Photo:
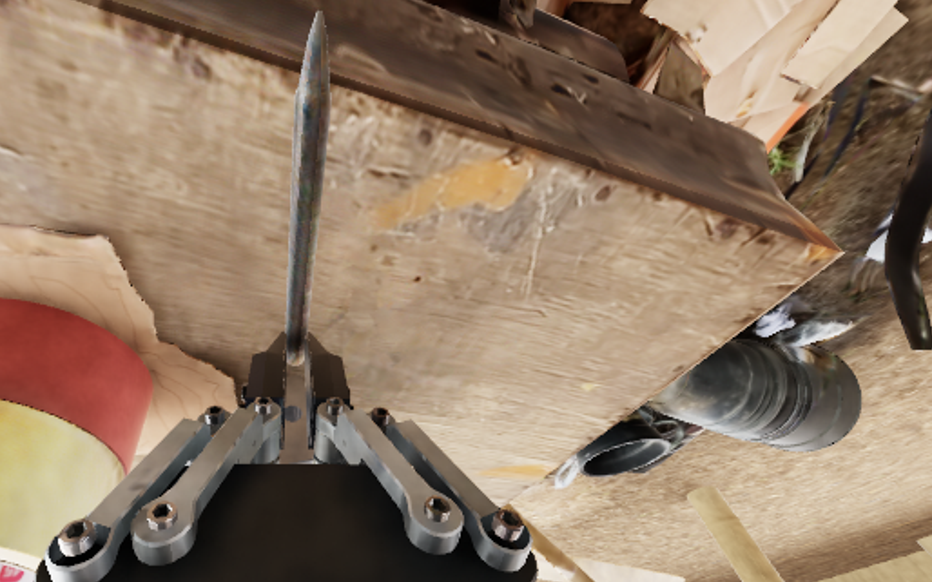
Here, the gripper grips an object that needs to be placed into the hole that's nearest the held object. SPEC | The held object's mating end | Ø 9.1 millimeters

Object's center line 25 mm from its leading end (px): (297, 324)
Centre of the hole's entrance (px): (292, 413)
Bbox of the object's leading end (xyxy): [284, 351, 304, 367]
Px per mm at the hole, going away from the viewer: 1.7
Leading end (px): (294, 359)
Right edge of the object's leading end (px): (304, 359)
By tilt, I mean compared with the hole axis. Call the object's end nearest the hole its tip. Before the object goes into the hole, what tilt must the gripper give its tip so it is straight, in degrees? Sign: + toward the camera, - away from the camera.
+8°
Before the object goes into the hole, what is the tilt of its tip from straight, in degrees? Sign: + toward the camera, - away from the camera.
-8°
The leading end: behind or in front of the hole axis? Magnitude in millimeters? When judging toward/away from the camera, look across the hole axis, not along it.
Behind, 5.4 mm
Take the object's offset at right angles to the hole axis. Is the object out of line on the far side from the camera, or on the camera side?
On the far side from the camera, 5.4 mm.
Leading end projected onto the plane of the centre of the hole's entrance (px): (290, 404)
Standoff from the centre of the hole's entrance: 35.3 mm
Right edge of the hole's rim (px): (302, 414)
